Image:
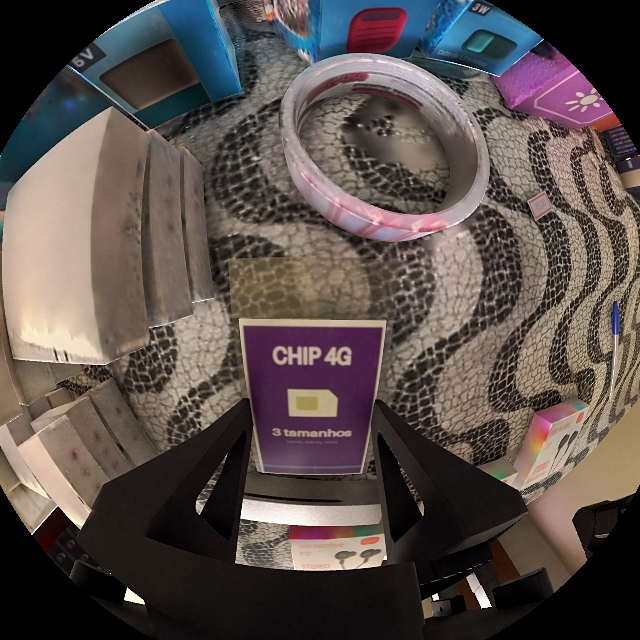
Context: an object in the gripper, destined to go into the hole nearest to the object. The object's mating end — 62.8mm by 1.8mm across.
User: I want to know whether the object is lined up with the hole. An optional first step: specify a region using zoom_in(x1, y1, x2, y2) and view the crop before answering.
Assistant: zoom_in(140, 190, 510, 560)
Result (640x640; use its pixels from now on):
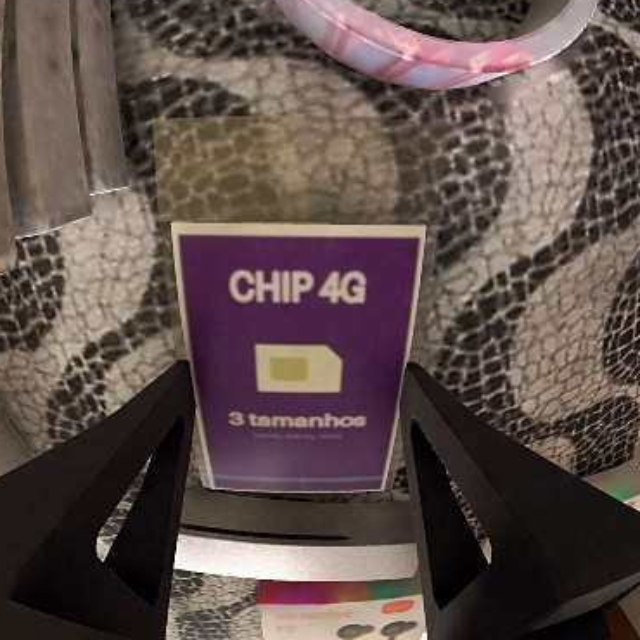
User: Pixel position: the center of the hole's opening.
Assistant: [260, 535]
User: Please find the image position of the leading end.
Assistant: [297, 490]
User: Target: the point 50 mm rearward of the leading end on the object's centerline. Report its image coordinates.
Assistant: [297, 376]
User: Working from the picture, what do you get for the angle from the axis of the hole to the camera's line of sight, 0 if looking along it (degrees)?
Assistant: 38°
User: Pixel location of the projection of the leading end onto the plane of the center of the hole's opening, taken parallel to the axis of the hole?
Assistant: [294, 530]
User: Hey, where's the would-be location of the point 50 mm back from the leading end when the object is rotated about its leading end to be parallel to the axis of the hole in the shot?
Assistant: [308, 362]
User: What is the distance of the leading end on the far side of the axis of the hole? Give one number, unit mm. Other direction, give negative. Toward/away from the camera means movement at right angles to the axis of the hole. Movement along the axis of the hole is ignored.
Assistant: 3
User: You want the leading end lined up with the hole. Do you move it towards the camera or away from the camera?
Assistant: Towards
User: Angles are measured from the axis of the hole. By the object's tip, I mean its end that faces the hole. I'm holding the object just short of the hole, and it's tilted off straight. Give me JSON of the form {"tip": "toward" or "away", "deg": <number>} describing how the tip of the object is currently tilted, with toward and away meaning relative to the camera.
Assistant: {"tip": "away", "deg": 8}
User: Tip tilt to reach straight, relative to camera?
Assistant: 8° toward the camera.
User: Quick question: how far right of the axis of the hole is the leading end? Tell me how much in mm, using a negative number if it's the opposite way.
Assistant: 12
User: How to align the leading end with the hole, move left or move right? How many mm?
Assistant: Left, 12 mm
